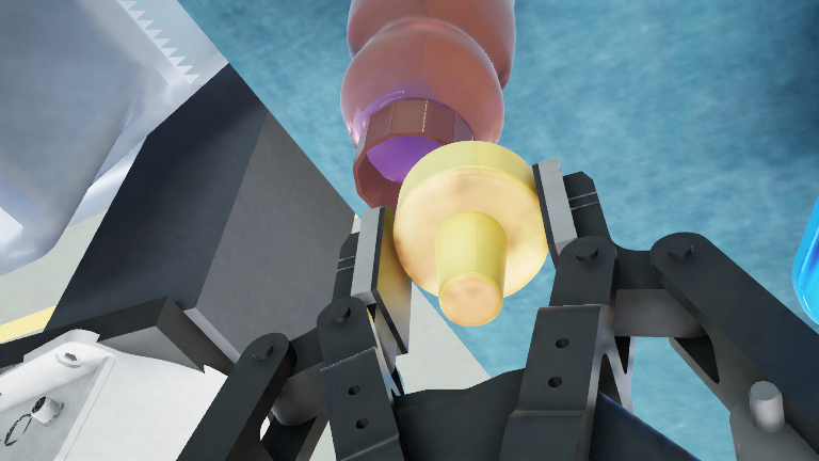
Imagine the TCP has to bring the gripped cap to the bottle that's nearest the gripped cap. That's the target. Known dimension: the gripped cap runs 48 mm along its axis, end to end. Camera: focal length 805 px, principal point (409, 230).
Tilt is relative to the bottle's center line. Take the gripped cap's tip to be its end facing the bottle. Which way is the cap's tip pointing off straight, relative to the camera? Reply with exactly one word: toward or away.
away

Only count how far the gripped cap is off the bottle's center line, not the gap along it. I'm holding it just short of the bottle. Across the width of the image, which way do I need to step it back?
To the left.

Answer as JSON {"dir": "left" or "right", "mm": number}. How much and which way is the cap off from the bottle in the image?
{"dir": "right", "mm": 17.4}

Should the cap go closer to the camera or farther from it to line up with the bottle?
Farther

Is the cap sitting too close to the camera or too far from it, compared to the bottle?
Too close
